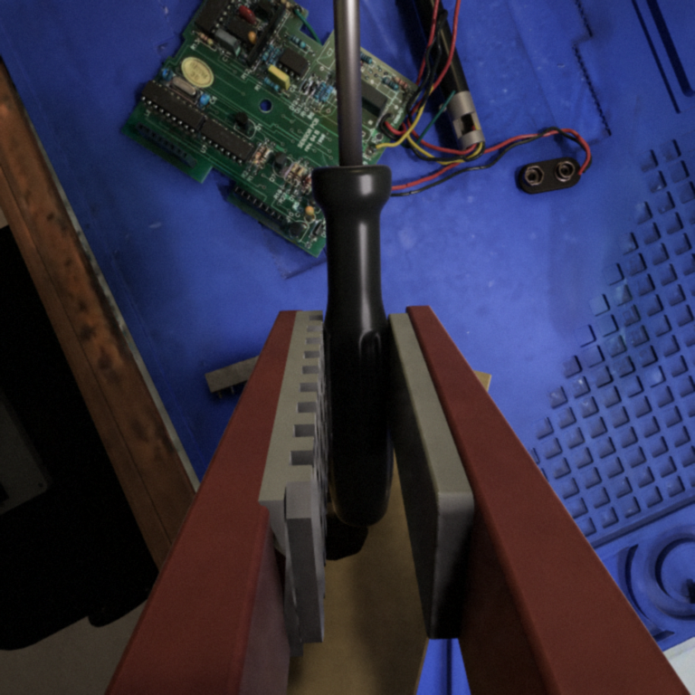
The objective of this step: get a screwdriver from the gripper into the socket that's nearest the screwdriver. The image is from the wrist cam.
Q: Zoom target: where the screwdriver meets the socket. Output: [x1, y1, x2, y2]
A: [170, 270, 530, 630]
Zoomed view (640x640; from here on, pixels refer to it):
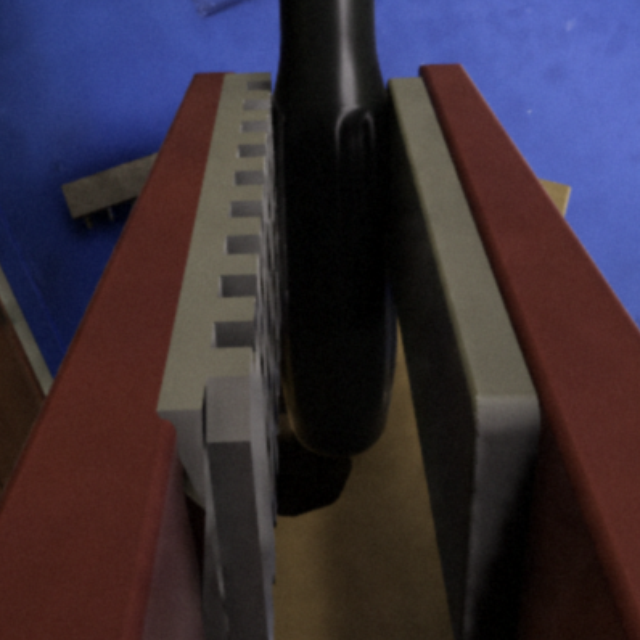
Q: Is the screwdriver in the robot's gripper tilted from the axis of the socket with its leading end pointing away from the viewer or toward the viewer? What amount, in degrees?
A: 3° toward
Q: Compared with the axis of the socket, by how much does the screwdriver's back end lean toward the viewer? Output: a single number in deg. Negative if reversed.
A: -3
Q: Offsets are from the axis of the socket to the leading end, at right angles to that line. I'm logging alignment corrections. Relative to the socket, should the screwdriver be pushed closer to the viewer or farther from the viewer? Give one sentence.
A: It should be pushed closer to the viewer.
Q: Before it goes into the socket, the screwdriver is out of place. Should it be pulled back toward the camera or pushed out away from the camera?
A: Pulled back
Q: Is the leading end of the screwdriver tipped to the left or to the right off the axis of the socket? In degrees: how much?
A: 7° right
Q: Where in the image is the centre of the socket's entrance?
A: (287, 461)
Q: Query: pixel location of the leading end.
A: (339, 432)
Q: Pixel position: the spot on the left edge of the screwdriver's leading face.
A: (293, 431)
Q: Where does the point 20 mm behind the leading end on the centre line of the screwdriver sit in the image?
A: (334, 264)
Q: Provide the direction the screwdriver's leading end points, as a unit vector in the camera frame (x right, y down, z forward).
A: [0.03, 0.92, 0.39]
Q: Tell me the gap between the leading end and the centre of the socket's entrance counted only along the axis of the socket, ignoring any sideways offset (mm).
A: 1.7
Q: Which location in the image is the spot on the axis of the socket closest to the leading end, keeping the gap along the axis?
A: (288, 449)
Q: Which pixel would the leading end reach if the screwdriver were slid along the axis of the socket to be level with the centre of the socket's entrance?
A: (337, 445)
